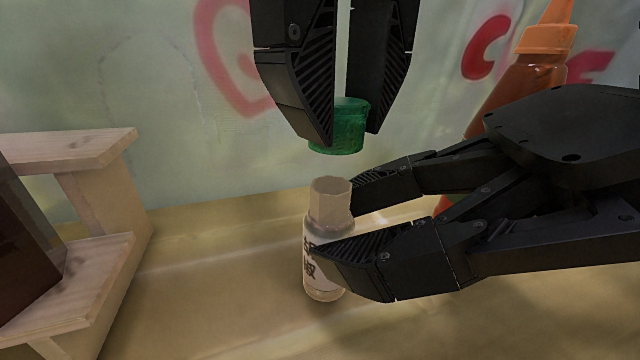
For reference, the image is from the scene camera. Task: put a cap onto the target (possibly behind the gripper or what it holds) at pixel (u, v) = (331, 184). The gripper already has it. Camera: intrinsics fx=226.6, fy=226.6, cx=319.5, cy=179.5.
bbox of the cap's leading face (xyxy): [307, 137, 362, 155]
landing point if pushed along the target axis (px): x=332, y=182
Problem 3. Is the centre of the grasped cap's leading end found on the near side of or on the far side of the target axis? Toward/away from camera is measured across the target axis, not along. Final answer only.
far side
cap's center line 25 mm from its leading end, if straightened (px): x=338, y=102
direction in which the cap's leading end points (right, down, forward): [-0.02, 0.88, 0.47]
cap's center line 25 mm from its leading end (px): x=337, y=102
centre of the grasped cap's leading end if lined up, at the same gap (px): x=334, y=147
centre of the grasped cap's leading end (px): x=335, y=145
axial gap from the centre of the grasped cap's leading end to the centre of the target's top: 2.5 cm
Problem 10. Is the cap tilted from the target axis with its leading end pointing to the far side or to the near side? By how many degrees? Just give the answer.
near side, 1°
